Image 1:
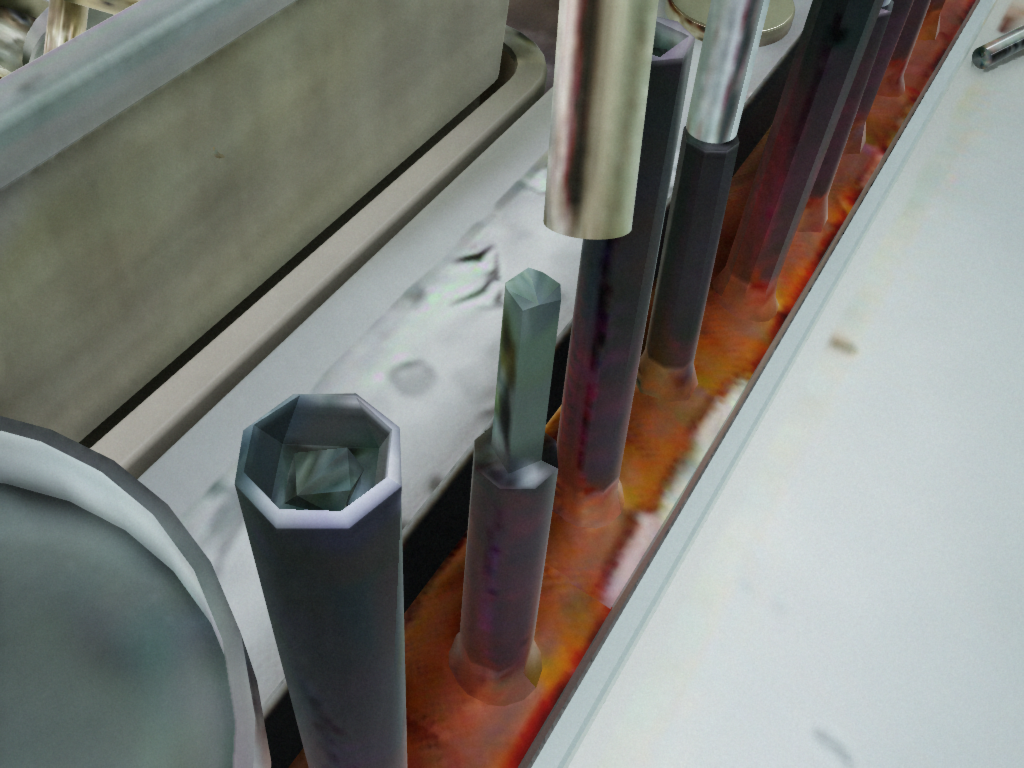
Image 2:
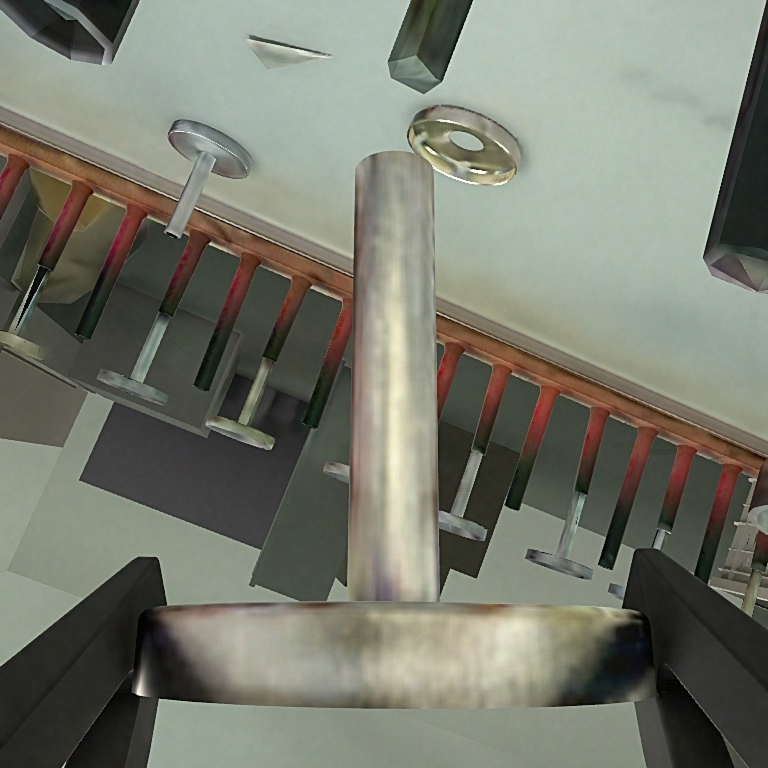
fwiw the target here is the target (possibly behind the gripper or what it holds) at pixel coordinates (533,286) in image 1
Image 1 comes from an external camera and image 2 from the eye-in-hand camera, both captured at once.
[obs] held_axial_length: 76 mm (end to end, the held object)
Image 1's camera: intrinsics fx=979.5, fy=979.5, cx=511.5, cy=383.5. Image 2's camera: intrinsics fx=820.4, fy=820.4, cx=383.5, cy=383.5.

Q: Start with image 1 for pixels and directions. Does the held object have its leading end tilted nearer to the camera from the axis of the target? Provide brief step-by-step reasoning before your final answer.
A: If it were straight, the held object would be seen about 50° from end-on
It's seen about 71° from end-on
Its back end leans 71 - 50 = 21° further from the camera, so its leading end points nearer to the camera
Answer: Yes
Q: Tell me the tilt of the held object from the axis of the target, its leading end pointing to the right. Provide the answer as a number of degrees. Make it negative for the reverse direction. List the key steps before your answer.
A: Leading end at [587, 224]
20 mm back along its center line: [601, 77]
If it were straight, that would be at [606, 101]
The difference has a component of 6.4 px to the left
At about 7.86 px/mm, that's 6.4 / 7.86 = 0.8 mm
Its back end leans asin(0.8 / 20) = 2° that way, so its leading end points to the right
Answer: +2
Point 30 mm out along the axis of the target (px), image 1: [551, 116]
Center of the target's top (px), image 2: [412, 77]
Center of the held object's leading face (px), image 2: [394, 173]
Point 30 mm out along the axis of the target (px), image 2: [339, 253]
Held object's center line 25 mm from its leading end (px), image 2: [394, 321]
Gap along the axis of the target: 12.7 mm
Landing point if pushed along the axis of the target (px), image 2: [423, 103]
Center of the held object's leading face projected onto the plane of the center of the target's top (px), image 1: [577, 289]
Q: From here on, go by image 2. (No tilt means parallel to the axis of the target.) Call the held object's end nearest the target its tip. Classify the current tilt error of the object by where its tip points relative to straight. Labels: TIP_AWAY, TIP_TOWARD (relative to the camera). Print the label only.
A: TIP_AWAY
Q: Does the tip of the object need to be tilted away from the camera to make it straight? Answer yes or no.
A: no
